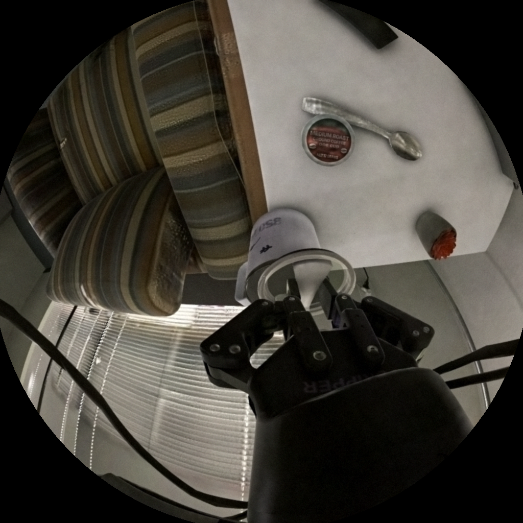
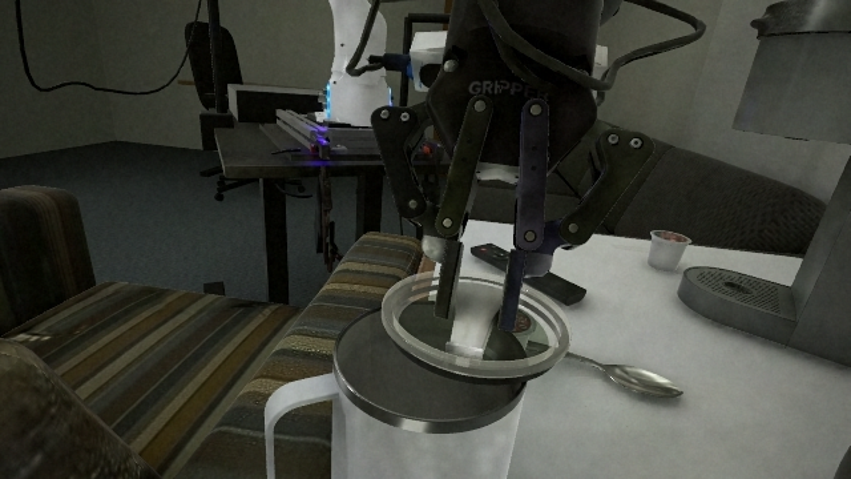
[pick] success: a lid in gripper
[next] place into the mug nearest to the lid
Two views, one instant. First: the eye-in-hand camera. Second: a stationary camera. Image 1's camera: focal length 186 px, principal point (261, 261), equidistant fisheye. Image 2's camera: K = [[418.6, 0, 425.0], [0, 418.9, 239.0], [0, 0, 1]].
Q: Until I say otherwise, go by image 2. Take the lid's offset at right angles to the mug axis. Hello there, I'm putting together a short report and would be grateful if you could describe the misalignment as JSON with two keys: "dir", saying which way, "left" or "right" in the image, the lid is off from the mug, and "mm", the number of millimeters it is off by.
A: {"dir": "right", "mm": 17.8}
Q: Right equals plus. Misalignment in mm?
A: 17.8 mm
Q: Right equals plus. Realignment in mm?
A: -17.8 mm
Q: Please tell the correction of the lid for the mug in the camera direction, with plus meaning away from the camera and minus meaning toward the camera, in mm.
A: -17.5 mm
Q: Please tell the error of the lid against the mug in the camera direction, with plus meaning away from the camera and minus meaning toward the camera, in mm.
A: +17.5 mm
